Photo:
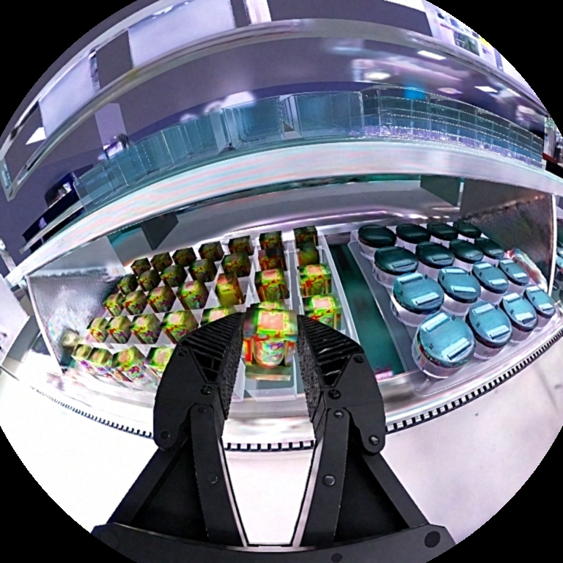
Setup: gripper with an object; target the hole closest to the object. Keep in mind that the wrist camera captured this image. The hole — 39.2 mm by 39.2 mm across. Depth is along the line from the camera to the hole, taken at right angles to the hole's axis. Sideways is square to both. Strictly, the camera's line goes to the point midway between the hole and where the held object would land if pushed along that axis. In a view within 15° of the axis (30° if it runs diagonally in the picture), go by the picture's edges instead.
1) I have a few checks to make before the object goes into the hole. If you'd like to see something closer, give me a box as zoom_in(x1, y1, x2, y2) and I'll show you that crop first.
zoom_in(210, 290, 340, 420)
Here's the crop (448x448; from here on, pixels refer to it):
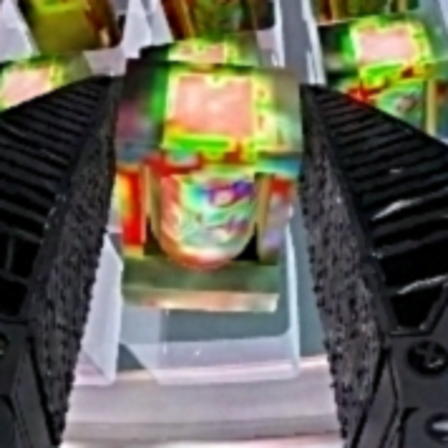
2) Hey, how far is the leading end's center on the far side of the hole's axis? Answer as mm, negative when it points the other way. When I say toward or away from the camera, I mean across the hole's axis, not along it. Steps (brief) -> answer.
Leading end at x=200, y=250, hole at x=202, y=263
Gap along the axis ≈ 5.2 mm
Pushed straight in, it lands at x=204, y=261
Its miss has a component of 1.2 px away from the camera
Scale that way ≈ 3.61 px/mm
Offset = 1.2 / 3.61 = 0.3 mm
=> 0.3
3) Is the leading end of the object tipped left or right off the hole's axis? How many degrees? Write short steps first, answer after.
Leading end at x=200, y=250
50 mm back along its center line: x=209, y=110
If it were straight, that would be at x=142, y=111
The difference has a component of 62.7 px right
At about 5.58 px/mm, that's 62.7 / 5.58 = 11.2 mm
Its upper end leans asin(11.2 / 50) = 13° that way, so its leading end points left
=> 13° left
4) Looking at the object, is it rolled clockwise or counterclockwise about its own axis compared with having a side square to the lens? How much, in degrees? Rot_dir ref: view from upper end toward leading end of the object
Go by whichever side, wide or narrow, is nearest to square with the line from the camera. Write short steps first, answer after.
Across its leading end, its midline runs from x=143, y=247 to x=256, y=252
Square to the camera, that would run from x=143, y=245 to x=256, y=254
So it's rolled about 1° counterclockwise
=> 1° counterclockwise
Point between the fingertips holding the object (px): x=209, y=95
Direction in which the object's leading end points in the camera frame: [-0.08, 0.78, 0.62]
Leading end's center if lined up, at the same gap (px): x=197, y=252
